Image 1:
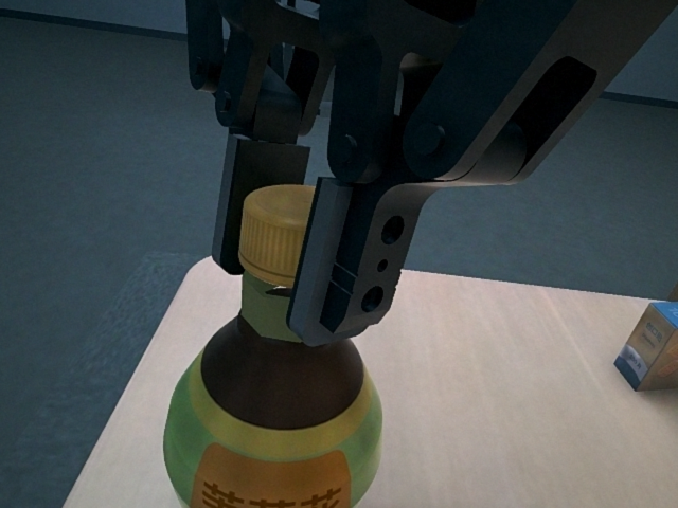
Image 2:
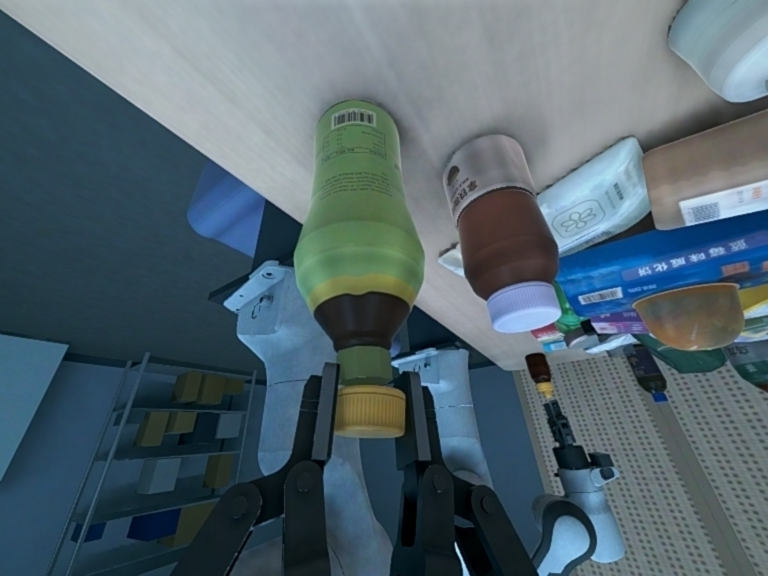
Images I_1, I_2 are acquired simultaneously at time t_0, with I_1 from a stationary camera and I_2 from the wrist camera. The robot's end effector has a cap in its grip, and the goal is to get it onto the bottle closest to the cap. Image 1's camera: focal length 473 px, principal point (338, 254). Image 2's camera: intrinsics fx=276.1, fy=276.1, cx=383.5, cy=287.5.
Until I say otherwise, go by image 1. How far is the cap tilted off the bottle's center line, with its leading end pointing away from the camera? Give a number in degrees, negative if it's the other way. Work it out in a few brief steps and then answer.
If it were straight, the cap would be seen about 57° from end-on
It's seen about 64° from end-on
Its back end leans 64 - 57 = 7° away from the camera, so its leading end points towards the camera
Answer: -7
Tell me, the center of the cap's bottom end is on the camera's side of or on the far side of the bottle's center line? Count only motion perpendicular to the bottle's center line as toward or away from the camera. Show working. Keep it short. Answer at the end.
Image 1: leading end at (300, 261), bottle at (291, 273)
Image 2: leading end at (369, 393), bottle at (363, 382)
Let g be the gap along the axis, d the offset away from image 1's camera, and s the offset to the right in image 1
s ≈ 2.1 mm
In image 1 it looks 3.3 mm out along the axis: 0.82 g + 0.57 d - 0.01 s = 3.3
In image 2 it looks 5.0 mm out along the axis: 0.98 g - 0.13 d - 0.11 s = 5.0
Solving: g = 5.1 mm, d = -1.6 mm
Answer: camera's side
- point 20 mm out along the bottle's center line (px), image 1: (297, 206)
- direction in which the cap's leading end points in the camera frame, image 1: [-0.12, 0.90, 0.42]
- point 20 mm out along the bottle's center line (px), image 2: (364, 431)
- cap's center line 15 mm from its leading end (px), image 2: (368, 430)
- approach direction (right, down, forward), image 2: [-0.06, -0.88, 0.48]
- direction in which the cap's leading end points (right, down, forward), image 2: [0.02, -0.83, 0.56]
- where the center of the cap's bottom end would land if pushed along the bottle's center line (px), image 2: (369, 381)
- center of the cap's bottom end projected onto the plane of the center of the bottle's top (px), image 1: (298, 276)
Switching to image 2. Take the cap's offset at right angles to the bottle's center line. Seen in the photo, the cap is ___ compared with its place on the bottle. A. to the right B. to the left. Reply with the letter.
A
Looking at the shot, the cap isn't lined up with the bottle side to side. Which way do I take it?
Left
